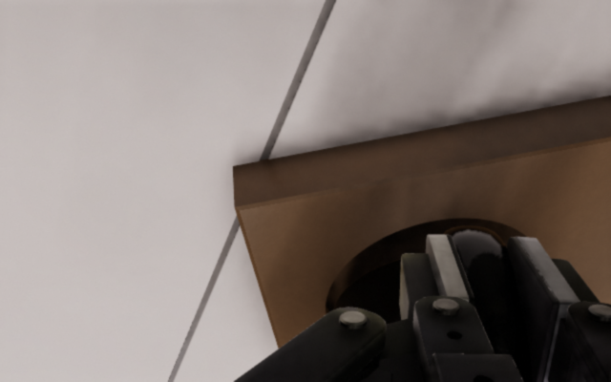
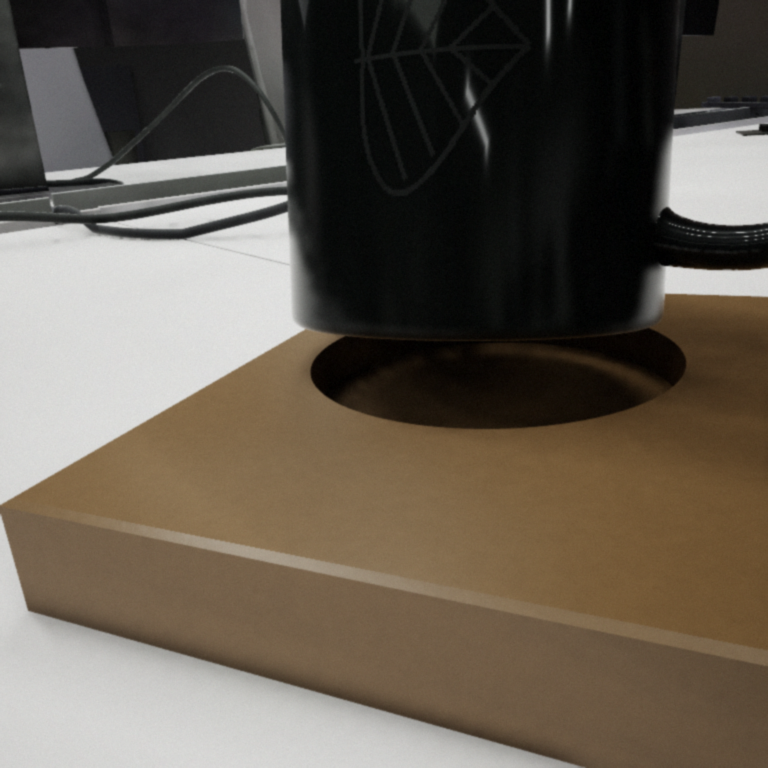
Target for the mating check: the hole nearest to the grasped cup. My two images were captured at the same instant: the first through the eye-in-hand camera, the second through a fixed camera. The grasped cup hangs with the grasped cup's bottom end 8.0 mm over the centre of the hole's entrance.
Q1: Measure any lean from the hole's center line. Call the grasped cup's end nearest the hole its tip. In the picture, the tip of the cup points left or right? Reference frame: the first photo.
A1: right

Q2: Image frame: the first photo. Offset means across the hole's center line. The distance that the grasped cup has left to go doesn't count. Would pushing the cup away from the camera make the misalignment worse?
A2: Yes

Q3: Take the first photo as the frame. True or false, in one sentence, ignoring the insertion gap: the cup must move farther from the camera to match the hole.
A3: False, it must not move farther from the camera.
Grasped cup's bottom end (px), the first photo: (440, 320)
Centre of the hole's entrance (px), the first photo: (434, 297)
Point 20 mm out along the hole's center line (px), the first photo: (448, 341)
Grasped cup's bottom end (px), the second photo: (472, 320)
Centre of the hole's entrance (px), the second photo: (491, 354)
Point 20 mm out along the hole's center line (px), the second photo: (489, 268)
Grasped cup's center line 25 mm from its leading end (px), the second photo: (473, 208)
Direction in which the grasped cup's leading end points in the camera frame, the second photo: [0.01, 0.98, 0.18]
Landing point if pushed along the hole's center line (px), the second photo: (473, 353)
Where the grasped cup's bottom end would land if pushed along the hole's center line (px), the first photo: (434, 304)
